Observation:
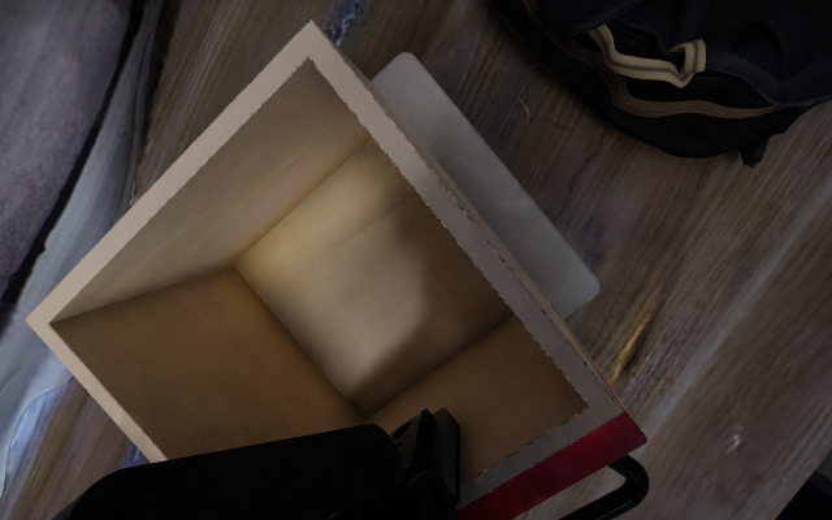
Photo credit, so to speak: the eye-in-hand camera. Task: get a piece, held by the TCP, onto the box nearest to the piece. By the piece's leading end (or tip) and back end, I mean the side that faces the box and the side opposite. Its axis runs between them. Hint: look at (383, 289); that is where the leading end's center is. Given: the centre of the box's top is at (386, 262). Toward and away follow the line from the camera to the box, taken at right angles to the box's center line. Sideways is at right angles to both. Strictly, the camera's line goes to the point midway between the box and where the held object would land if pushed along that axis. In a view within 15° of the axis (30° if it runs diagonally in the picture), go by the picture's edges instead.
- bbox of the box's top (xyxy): [199, 44, 607, 460]
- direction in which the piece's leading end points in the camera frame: [0.14, -0.18, 0.97]
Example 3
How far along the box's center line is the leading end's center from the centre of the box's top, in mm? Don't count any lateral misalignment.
Hard to tell when looking along the axis: roughly 0 to 21 mm. A side view would help.
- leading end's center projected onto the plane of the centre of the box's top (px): (389, 285)
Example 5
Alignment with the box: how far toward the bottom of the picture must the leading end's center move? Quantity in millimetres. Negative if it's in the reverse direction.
-11.5
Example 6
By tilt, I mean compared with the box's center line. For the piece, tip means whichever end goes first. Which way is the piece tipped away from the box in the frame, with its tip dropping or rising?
rising
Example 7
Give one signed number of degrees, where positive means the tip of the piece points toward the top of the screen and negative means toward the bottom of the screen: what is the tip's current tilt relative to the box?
6
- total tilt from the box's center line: 6°
